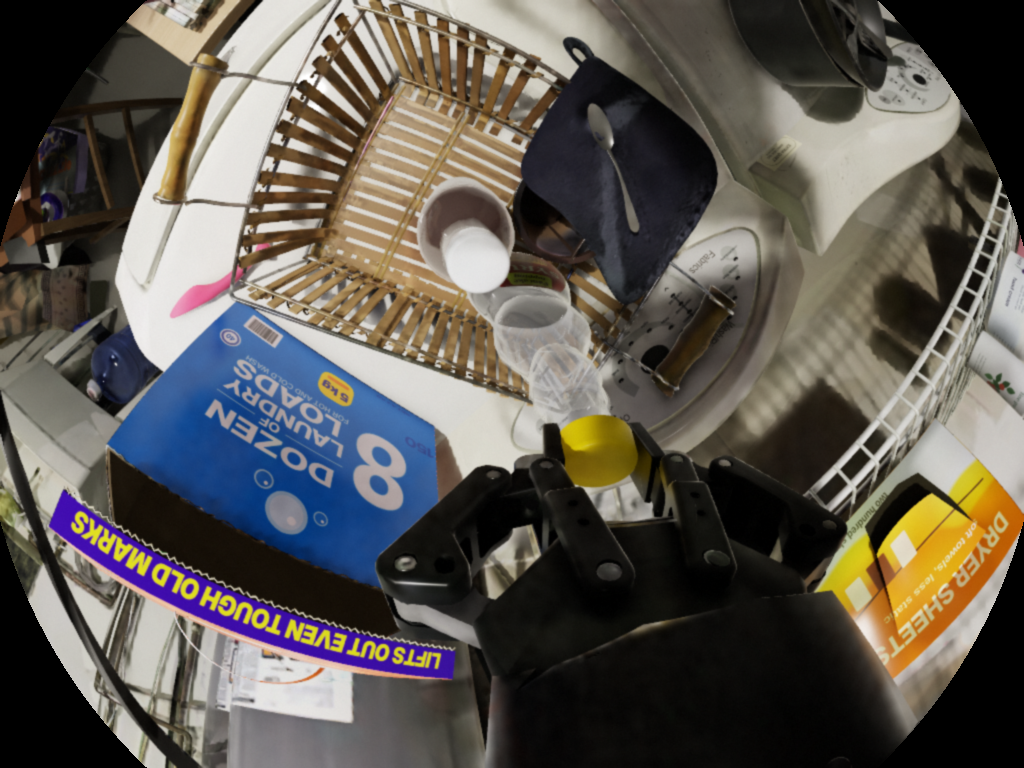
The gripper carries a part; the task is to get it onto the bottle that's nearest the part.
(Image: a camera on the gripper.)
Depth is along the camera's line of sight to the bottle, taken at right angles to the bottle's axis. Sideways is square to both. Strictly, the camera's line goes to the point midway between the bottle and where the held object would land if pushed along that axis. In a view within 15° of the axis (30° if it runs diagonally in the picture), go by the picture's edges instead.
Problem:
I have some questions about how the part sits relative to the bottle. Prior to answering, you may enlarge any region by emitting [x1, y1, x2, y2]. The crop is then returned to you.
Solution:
[510, 370, 650, 510]
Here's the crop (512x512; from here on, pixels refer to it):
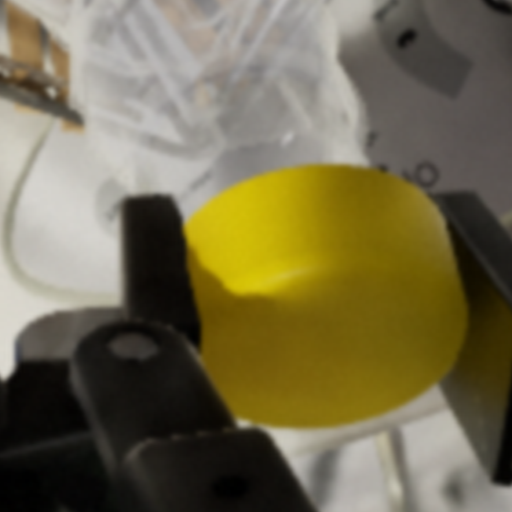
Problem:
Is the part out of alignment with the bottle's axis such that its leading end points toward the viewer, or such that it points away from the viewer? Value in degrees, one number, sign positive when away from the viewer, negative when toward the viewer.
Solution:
-2.2
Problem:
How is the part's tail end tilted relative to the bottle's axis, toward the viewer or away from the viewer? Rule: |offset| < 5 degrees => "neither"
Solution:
neither
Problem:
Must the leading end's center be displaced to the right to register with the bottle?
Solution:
no
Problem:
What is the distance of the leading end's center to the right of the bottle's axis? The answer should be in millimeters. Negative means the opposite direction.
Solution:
+3
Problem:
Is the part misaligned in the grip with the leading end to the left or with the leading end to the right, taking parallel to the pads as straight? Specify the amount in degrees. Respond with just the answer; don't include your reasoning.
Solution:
left, 0.6 degrees
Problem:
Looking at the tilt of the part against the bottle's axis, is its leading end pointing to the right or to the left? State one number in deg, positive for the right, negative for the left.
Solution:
+12.9
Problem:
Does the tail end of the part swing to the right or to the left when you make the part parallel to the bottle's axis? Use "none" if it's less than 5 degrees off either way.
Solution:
right
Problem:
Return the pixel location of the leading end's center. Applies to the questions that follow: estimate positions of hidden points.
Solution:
[309, 257]
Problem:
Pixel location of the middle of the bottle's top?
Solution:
[263, 219]
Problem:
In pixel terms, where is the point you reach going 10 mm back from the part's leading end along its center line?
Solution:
[320, 321]
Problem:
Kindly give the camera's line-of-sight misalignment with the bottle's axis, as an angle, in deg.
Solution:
45.8 degrees
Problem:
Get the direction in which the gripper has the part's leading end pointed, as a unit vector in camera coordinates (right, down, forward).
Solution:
[0.01, -0.66, 0.75]
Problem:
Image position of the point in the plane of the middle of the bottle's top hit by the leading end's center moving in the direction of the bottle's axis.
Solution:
[285, 210]
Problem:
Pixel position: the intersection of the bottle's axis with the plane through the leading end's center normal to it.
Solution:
[286, 266]
